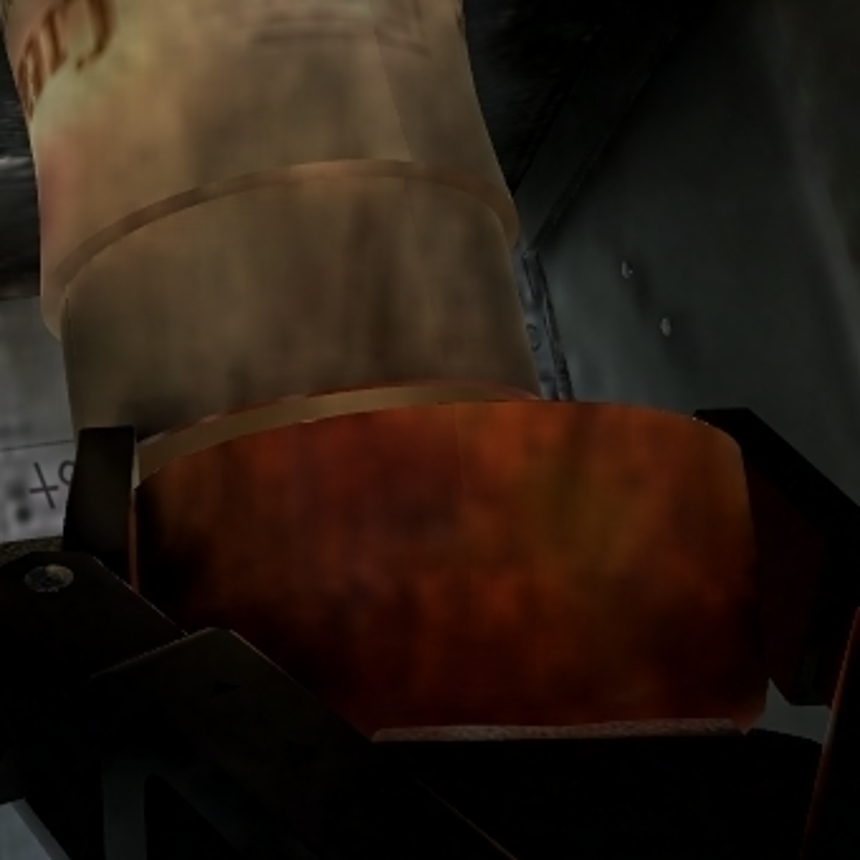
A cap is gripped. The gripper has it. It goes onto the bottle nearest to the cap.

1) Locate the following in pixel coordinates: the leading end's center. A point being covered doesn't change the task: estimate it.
x=423, y=493
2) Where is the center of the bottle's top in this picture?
x=311, y=464
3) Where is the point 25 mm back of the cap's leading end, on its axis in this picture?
x=439, y=690
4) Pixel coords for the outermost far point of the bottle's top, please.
x=328, y=511
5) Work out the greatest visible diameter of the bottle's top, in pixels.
472 px
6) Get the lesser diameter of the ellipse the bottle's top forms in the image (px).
119 px
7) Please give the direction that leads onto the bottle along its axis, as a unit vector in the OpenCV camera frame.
[-0.15, -0.95, 0.26]
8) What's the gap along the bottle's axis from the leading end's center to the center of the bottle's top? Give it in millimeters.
12.4 mm
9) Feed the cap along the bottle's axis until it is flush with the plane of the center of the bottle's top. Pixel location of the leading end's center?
x=404, y=402
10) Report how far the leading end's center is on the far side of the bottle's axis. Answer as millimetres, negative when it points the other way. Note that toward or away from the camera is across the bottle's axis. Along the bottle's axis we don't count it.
-22.4
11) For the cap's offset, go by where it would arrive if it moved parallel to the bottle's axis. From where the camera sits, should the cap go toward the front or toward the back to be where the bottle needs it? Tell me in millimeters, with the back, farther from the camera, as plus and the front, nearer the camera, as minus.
+22.4 mm
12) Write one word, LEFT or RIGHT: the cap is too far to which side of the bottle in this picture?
RIGHT
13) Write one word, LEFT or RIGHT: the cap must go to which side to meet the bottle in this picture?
LEFT
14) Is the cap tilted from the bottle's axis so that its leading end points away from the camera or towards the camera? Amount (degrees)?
Away, 1°
